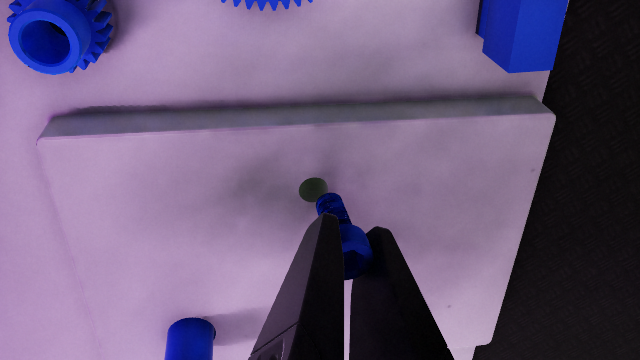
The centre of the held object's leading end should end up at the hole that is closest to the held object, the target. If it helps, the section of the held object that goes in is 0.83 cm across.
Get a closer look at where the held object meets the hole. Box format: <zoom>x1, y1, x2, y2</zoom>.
<zoom>250, 140, 400, 290</zoom>
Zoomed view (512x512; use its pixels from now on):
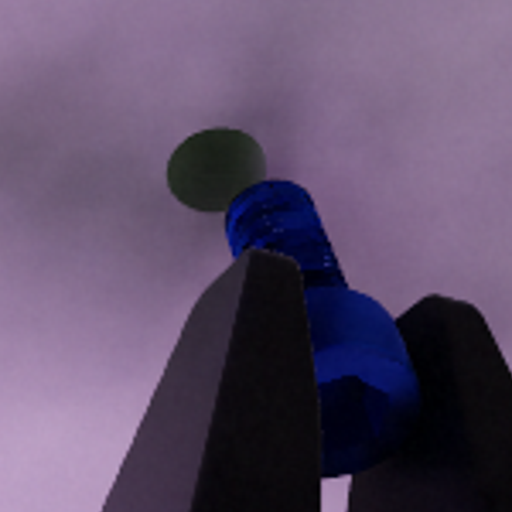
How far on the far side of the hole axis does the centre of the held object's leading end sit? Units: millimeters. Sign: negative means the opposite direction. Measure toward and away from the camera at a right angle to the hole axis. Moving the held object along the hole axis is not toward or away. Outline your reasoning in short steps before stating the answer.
Leading end at (268, 215), hole at (217, 171)
Gap along the axis ≈ 5.1 mm
Pushed straight in, it lands at (260, 183)
Its miss has a component of 22.1 px further from the camera
Scale that way ≈ 9.0 px/mm
Offset = 22.1 / 9.0 = 2.5 mm
Answer: 2.5
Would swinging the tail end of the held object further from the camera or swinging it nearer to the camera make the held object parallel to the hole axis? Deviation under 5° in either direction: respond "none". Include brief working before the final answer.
Leading end at (268, 215)
20 mm back along its center line: (313, 351)
If it were straight, that would be at (308, 360)
The difference has a component of 7.1 px nearer to the camera
At about 9.54 px/mm, that's 7.1 / 9.54 = 0.7 mm
Its tail end leans asin(0.7 / 20) = 2° that way, so its leading end points further from the camera
Answer: none
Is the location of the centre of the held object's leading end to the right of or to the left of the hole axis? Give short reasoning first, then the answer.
Leading end at (268, 215), hole at (217, 171)
Gap along the axis ≈ 5.1 mm
Pushed straight in, it lands at (260, 183)
Its miss has a component of 38.4 px to the right
Scale that way ≈ 11.01 px/mm
Offset = 38.4 / 11.01 = 3.5 mm
Answer: right
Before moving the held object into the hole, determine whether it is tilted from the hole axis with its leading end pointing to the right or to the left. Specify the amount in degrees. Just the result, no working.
2° left
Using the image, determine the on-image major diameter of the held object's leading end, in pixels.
93
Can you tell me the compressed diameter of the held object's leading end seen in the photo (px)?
76
